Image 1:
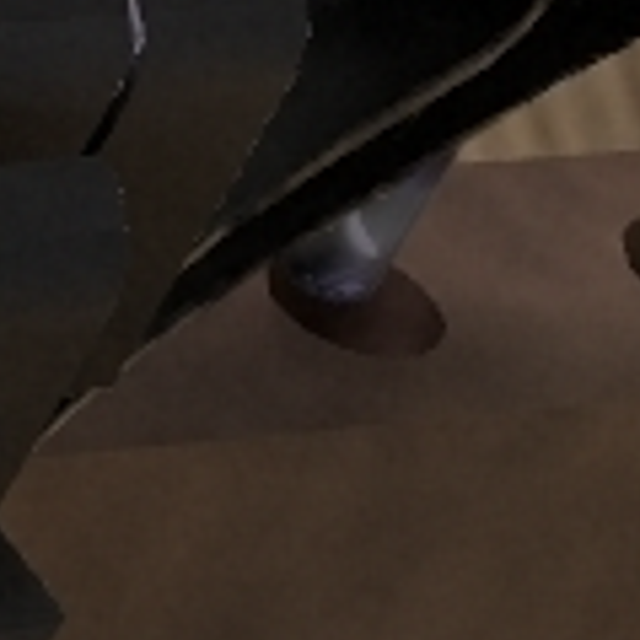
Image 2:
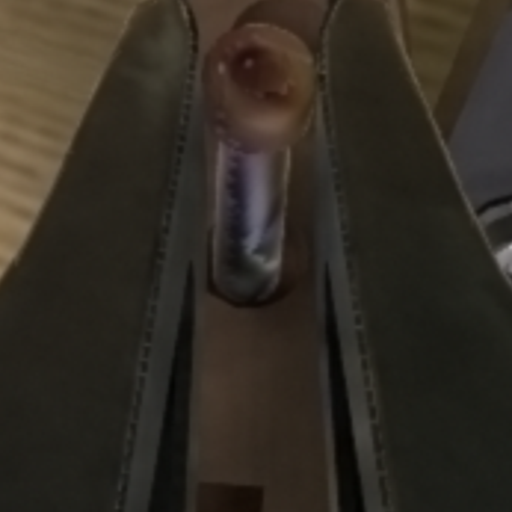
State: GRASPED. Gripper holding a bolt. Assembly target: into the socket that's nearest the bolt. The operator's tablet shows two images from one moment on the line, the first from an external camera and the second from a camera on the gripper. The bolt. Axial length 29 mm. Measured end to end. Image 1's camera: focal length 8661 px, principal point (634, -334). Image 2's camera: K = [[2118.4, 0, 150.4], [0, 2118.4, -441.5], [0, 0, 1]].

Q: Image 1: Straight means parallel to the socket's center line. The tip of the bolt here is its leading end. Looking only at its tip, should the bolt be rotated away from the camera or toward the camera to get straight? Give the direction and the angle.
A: Toward the camera, 6.0°

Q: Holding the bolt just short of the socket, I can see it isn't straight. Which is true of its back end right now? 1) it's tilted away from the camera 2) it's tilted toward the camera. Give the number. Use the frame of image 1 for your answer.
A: 2

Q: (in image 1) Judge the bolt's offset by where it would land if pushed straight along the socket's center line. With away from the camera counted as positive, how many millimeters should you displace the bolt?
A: 2.4 mm

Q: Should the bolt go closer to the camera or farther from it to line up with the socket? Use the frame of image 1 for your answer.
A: Farther

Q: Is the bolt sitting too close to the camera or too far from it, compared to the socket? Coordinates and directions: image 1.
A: Too close

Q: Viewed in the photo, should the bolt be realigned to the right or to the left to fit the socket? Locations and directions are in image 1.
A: Right

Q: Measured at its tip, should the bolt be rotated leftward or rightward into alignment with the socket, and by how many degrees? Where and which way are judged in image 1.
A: Rightward, 7.1°

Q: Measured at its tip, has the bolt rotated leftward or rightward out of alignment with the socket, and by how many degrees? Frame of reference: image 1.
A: Leftward, 7.1°
